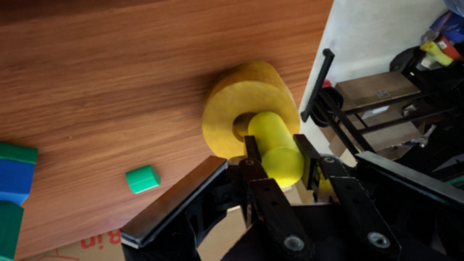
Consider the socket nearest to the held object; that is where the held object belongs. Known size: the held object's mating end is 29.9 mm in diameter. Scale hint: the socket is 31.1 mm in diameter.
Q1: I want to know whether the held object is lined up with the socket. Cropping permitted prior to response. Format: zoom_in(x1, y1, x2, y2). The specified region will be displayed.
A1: zoom_in(220, 80, 350, 210)
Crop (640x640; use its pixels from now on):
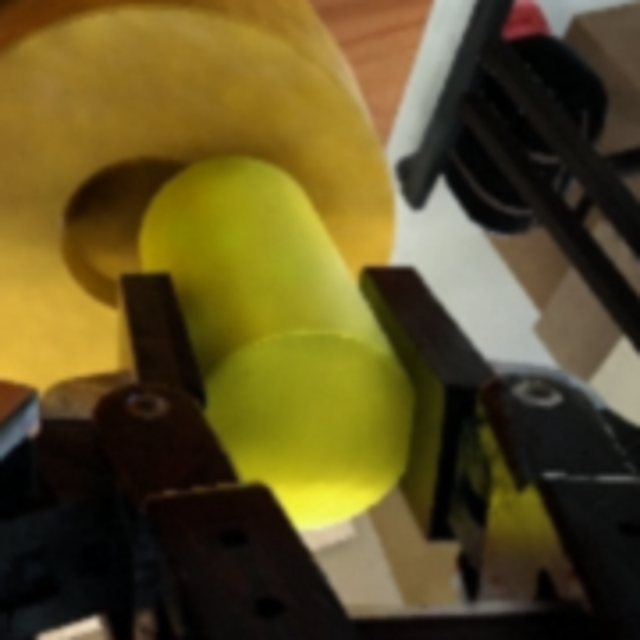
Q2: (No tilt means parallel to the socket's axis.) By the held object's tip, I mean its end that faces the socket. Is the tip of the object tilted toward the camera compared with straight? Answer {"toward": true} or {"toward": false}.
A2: {"toward": false}
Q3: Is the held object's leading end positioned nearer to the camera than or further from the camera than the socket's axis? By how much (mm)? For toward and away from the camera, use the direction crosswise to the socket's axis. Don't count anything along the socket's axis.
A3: 0.4 mm nearer
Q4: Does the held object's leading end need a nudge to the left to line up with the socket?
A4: Yes
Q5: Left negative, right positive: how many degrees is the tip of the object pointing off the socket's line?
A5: -5°
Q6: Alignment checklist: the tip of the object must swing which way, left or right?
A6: right
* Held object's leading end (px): [227, 237]
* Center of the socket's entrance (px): [149, 239]
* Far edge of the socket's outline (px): [154, 315]
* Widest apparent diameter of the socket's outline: 181 px
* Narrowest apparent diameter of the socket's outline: 158 px
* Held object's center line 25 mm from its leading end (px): [251, 308]
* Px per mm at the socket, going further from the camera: 5.1
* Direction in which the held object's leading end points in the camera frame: [-0.02, -0.43, 0.90]
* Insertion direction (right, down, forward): [0.07, -0.49, 0.87]
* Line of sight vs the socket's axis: 29 degrees
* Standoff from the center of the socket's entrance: 1.6 mm
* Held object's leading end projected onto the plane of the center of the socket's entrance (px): [226, 233]
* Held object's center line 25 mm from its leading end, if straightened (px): [236, 317]
